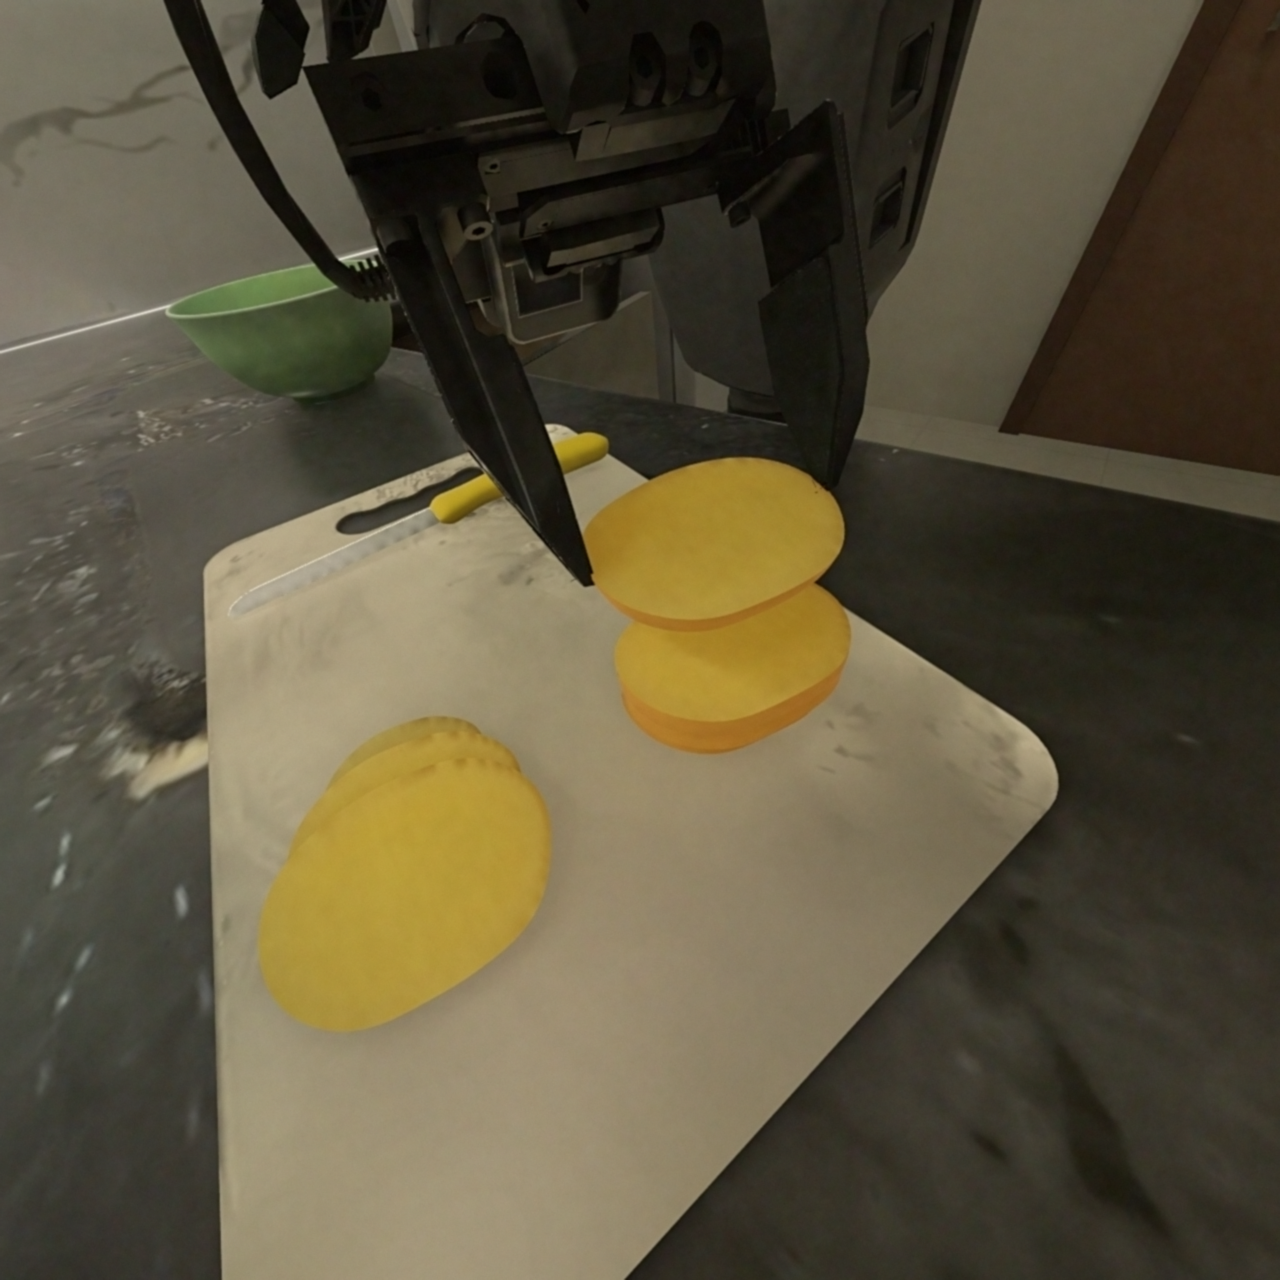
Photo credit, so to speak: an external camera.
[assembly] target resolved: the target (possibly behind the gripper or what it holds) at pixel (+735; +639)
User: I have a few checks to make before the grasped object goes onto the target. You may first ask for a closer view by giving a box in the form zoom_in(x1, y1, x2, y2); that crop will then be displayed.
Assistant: zoom_in(510, 430, 970, 890)
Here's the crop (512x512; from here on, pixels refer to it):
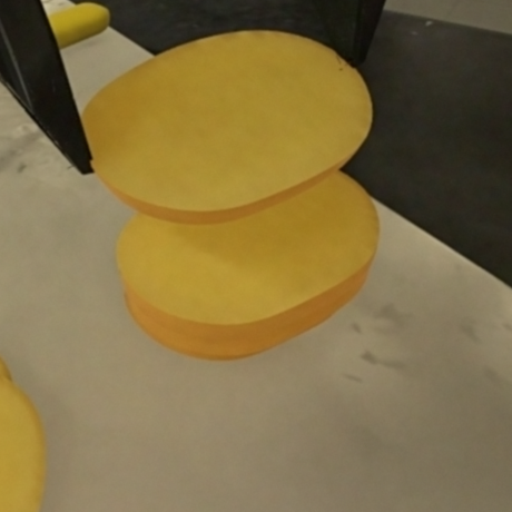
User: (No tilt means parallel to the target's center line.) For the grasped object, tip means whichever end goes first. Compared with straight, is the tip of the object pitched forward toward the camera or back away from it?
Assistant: The tip is pitched back away from the camera.
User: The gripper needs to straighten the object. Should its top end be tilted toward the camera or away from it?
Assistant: away
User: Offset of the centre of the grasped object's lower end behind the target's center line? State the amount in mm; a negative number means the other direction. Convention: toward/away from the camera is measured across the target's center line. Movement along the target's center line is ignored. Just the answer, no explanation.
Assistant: 11
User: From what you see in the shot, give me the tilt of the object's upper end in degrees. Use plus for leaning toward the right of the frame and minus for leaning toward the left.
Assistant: 6°
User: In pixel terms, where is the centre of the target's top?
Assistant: (250, 232)
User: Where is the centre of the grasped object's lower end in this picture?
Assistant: (225, 127)
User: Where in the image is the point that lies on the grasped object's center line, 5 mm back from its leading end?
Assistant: (227, 113)
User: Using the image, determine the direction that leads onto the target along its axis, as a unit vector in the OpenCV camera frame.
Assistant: [0.11, 0.66, 0.75]
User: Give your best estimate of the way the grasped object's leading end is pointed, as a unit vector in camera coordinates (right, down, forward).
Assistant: [0.02, 0.54, 0.84]
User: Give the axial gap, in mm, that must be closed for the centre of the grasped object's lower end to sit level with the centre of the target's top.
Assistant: 26 mm
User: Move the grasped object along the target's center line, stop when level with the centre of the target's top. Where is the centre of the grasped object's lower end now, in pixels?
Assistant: (224, 202)
